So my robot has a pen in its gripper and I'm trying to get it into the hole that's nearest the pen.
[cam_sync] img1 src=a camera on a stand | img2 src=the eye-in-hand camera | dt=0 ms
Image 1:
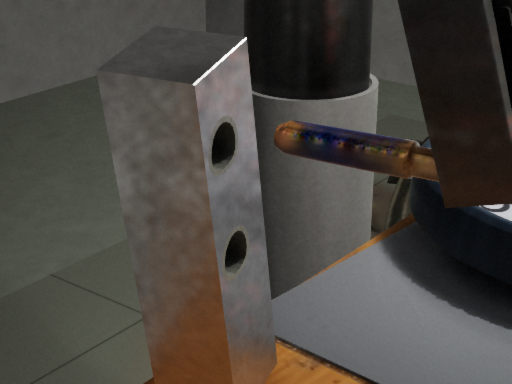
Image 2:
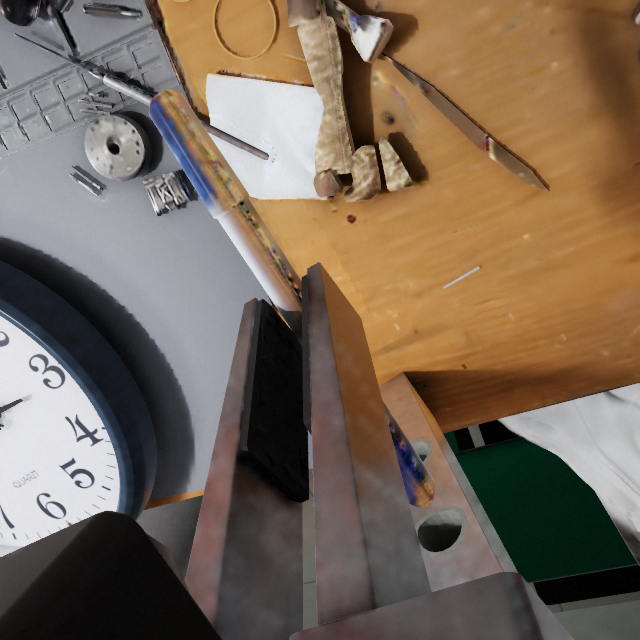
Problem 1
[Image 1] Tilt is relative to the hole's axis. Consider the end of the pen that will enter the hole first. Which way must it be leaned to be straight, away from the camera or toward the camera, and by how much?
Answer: Toward the camera, 3°

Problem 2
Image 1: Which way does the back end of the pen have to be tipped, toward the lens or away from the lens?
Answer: Away from the lens

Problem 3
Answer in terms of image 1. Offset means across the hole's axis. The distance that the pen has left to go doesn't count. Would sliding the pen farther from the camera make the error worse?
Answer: No
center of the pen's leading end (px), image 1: [279, 136]
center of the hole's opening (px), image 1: [223, 147]
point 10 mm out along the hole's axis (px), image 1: [249, 151]
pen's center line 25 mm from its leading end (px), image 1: [348, 149]
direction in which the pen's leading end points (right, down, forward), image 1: [-0.87, -0.20, 0.45]
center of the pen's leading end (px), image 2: [423, 498]
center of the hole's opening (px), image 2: [439, 529]
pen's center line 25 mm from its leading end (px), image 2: [386, 441]
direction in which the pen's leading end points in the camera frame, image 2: [0.52, 0.81, 0.28]
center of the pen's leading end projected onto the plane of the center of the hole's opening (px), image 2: [460, 547]
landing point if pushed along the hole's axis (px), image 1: [214, 125]

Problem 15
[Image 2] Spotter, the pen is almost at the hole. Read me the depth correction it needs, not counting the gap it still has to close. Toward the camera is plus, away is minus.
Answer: -11.9 mm
